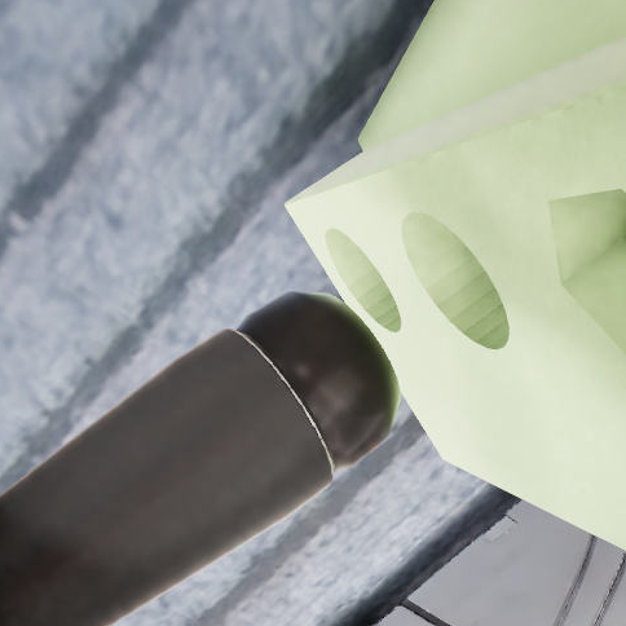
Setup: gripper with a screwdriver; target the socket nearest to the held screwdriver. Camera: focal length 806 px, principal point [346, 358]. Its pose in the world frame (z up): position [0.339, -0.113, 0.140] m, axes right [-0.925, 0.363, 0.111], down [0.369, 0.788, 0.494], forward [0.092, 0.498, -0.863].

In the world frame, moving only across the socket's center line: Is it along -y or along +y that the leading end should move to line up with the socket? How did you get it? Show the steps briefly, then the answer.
Move down in the image ≈ 0.0 mm, along [-0.24, 0.85, 0.47]
Move farther from the camera ≈ 11.5 mm, along [0.29, 0.52, -0.80]
y: 0.0 × 0.85 + 11.5 × 0.52 = 6.0 mm
Answer: +y
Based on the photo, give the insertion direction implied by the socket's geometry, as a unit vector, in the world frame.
[-0.93, -0.06, -0.37]
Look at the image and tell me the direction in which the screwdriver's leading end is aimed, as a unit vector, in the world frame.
[-0.89, 0.02, -0.45]
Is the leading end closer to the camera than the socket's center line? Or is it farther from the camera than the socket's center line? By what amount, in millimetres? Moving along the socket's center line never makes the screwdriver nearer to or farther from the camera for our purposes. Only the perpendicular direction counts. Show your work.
Leading end at [366, 344], socket at [453, 282]
Gap along the axis ≈ 17.7 mm
Pushed straight in, it lands at [480, 262]
Its miss has a component of 34.4 px closer to the camera
Scale that way ≈ 2.99 px/mm
Offset = 34.4 / 2.99 = 11.5 mm
Answer: 11.5 mm closer
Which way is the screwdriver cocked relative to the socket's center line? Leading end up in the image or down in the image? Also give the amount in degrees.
1° down
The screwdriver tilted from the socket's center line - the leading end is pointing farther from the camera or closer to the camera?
Farther
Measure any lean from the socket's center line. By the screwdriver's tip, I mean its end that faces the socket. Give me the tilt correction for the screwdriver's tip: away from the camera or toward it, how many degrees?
Toward the camera, 7°
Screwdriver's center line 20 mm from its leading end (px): [225, 442]
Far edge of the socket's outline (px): [430, 298]
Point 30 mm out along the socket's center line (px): [273, 411]
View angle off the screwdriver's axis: 70°
